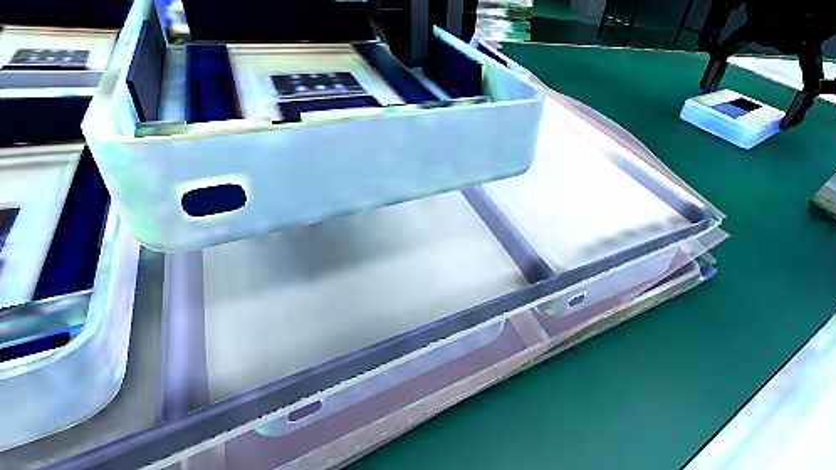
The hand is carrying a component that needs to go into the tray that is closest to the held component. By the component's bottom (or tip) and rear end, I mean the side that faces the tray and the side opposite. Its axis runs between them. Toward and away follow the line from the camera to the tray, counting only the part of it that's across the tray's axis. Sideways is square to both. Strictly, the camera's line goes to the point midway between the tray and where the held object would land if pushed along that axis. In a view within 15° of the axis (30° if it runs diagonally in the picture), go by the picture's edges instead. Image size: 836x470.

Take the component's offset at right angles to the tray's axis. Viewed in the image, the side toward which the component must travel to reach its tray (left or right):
Right

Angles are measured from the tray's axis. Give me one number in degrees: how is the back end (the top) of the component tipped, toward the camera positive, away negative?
-2°

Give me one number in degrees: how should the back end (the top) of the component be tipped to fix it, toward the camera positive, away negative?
+2°

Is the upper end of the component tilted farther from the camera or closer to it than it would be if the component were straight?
farther

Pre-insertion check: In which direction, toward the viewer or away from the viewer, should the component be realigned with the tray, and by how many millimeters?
Away from the viewer, 8.7 mm

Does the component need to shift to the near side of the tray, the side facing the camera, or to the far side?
far

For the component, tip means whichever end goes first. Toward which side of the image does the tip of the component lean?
Right

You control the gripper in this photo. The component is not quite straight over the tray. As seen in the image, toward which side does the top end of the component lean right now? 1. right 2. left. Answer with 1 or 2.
2
